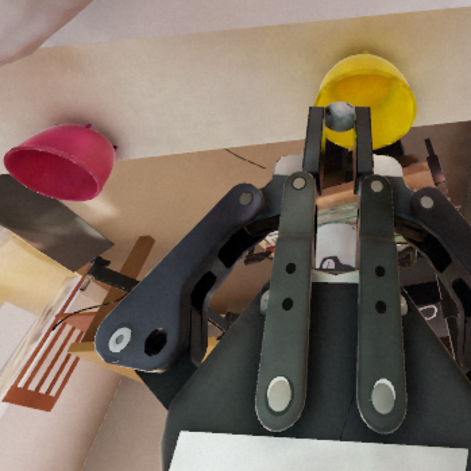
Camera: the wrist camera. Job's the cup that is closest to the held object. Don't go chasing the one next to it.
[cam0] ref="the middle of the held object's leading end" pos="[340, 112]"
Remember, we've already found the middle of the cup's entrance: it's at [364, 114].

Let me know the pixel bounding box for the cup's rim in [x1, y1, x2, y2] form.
[316, 74, 413, 147]
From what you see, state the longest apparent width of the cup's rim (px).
96 px
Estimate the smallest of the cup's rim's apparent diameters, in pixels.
73 px
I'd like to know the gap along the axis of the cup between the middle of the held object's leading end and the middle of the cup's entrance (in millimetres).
12 mm
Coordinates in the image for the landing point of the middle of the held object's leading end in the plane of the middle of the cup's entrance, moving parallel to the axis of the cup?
[340, 98]
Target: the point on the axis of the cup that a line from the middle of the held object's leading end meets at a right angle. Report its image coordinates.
[365, 129]
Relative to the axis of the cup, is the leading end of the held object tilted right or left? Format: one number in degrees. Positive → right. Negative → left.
+1
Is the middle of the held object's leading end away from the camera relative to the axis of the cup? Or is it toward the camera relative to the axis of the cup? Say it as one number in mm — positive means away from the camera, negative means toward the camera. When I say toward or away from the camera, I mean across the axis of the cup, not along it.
-12
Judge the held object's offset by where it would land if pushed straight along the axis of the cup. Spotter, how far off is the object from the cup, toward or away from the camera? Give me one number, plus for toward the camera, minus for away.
+12 mm
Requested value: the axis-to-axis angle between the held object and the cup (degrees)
4 deg
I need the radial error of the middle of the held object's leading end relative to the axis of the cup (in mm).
18 mm
